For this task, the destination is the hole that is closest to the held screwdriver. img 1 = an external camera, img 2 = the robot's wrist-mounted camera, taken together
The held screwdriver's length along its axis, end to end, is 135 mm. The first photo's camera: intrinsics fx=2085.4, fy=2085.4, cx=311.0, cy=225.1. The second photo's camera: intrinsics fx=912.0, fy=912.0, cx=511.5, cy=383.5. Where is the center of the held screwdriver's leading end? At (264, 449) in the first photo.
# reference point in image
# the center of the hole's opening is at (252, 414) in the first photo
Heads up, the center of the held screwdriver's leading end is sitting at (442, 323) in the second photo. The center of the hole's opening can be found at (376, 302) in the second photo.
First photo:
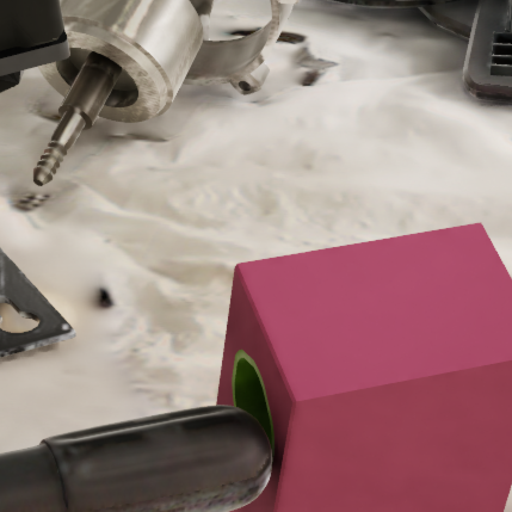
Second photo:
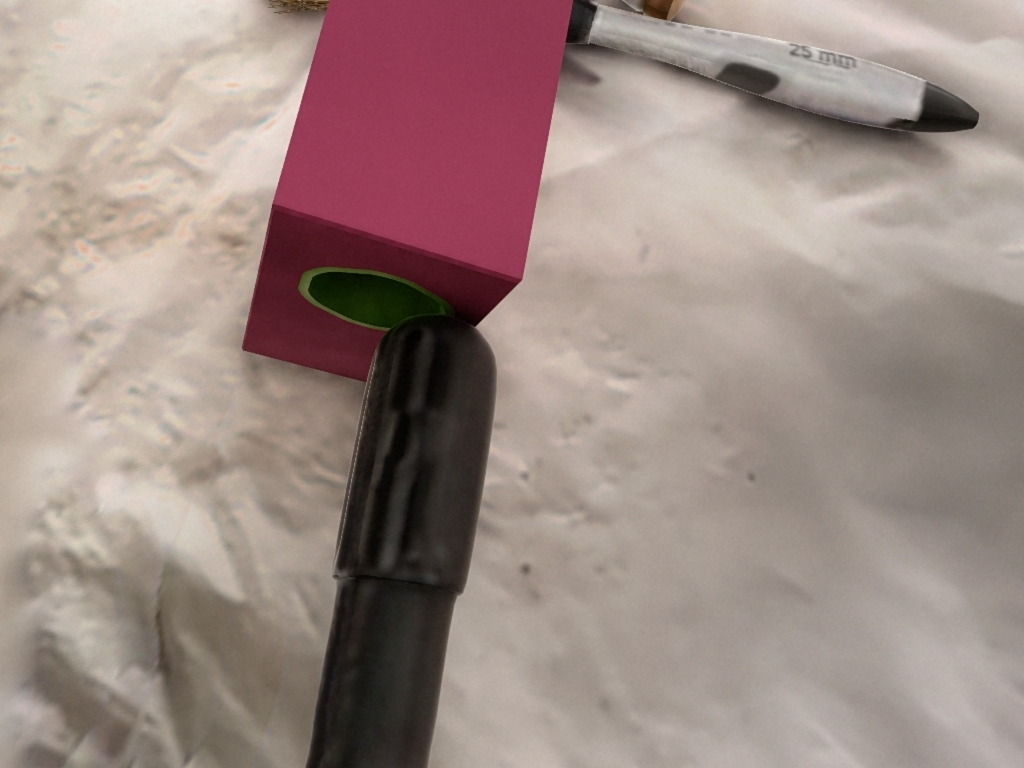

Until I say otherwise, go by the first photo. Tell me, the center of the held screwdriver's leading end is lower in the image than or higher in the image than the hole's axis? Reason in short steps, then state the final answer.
Leading end at (264, 449), hole at (252, 414)
Gap along the axis ≈ 1.4 mm
Pushed straight in, it lands at (271, 447)
Its miss has a component of 36.8 px down in the image
Scale that way ≈ 5.17 px/mm
Offset = 36.8 / 5.17 = 7.1 mm
=> lower

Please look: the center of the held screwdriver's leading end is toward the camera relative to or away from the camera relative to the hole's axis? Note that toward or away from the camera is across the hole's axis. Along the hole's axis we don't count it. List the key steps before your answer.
The first photo: leading end at (264, 449), hole at (252, 414)
The second photo: leading end at (442, 323), hole at (376, 302)
Let g be the gap along the axis, d the offset away from the first photo's camera, and s the offset downward in the first photo
s ≈ 7.1 mm
In the first photo it looks -1.0 mm out along the axis: 0.96 g + 0.27 d = -1.0
In the second photo it looks 11.0 mm across the axis (right is positive): -0.69 d + 0.73 s = 11.0
Solving: g = 1.3 mm, d = -8.4 mm
=> toward

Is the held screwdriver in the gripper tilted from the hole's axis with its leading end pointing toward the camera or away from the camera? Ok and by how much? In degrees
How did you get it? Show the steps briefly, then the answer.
If it were straight, the held screwdriver would be seen about 74° from end-on
It's seen about 71° from end-on
Its rear end leans 74 - 71 = 3° toward the camera, so its leading end points away from the camera
=> away, 3 deg

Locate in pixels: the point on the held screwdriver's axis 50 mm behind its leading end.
(11, 501)

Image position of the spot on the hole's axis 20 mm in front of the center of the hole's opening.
(154, 432)

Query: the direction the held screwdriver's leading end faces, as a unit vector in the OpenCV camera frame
[0.92, -0.15, 0.36]

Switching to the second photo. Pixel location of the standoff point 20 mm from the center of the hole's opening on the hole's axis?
(349, 420)

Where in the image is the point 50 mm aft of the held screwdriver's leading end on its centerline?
(392, 643)

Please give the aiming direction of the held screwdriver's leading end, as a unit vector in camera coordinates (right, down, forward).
[0.12, -0.94, 0.33]

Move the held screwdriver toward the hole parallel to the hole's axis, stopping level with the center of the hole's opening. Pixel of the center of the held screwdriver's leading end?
(444, 316)

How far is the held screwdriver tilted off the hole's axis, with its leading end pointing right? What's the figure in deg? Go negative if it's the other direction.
-2

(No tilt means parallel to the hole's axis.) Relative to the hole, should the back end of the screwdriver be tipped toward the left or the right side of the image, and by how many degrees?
Toward the left side, 2 degrees
